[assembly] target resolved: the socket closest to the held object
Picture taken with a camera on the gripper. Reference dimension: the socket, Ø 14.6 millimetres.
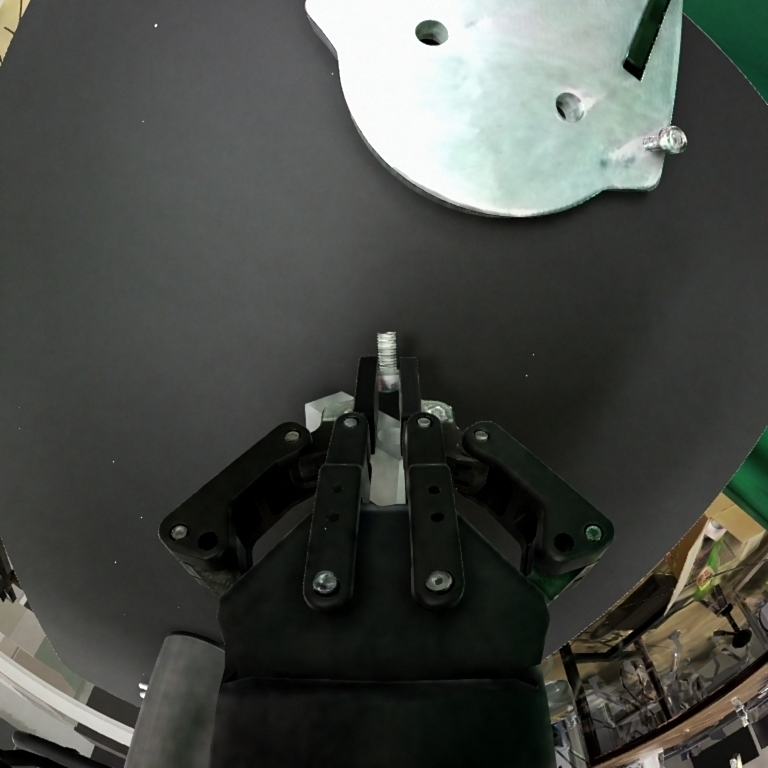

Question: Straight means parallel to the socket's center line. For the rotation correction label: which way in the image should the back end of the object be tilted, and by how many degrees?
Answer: Right, 4°
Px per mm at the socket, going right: 2.2
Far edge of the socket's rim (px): (393, 427)
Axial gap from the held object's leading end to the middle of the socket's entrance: 21.7 mm
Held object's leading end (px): (388, 389)
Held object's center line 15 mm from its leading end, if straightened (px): (389, 356)
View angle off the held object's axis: 76°
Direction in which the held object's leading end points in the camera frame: [0.03, 0.97, 0.22]
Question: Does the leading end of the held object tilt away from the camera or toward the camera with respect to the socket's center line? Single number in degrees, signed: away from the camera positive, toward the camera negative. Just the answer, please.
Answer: -11
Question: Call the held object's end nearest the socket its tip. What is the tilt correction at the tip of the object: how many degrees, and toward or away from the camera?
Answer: 11° away from the camera
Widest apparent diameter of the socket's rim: 33 px
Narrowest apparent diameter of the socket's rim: 17 px
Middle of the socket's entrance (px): (393, 435)
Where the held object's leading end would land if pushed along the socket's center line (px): (386, 432)
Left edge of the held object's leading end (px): (373, 389)
